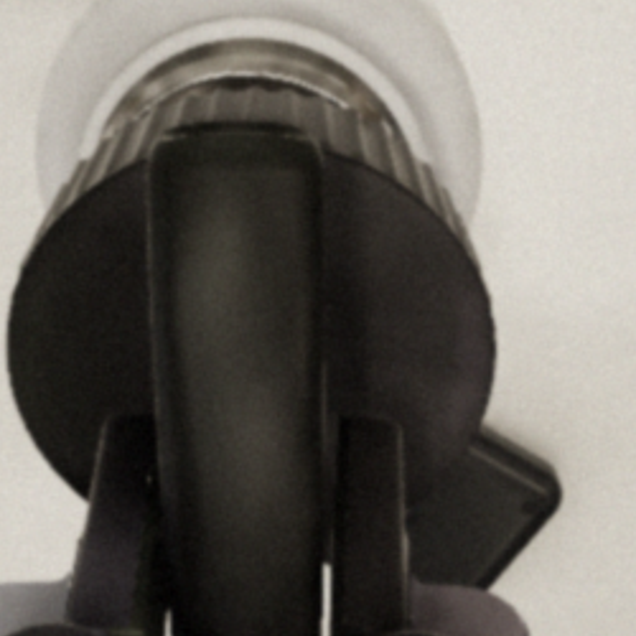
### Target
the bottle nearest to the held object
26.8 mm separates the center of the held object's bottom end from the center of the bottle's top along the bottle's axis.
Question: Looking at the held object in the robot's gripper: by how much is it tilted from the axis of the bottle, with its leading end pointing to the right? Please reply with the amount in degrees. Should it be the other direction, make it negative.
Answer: -2
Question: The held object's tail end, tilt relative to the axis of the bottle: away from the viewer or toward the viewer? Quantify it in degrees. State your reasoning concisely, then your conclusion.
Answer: If it were straight, the held object would be seen about 24° from end-on
It's seen about 28° from end-on
Its tail end leans 28 - 24 = 4° away from the viewer, so its leading end points toward the viewer
So: Away, 4 degrees
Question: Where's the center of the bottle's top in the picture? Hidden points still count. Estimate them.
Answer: (249, 231)
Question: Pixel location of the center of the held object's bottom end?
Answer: (257, 296)
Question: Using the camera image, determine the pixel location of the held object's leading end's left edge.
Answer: (35, 268)
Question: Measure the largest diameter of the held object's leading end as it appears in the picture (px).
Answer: 438 px
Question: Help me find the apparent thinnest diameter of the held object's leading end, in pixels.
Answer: 385 px
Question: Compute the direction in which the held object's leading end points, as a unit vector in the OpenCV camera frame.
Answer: [-0.05, -0.51, 0.86]
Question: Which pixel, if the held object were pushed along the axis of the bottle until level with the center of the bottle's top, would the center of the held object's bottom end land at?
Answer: (265, 234)
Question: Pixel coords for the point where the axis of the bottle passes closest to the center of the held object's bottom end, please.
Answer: (239, 293)
